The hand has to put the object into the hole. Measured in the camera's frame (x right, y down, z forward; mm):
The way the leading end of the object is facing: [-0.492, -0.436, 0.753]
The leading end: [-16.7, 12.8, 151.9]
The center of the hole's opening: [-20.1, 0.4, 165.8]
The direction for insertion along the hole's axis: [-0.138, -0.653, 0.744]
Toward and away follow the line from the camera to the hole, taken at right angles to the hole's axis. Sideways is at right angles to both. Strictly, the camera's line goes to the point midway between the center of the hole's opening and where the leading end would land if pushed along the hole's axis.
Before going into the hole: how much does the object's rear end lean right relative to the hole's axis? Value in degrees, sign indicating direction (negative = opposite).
21

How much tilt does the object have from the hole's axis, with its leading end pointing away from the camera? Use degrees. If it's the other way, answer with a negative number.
11

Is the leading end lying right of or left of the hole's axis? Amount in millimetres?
right, 1 mm
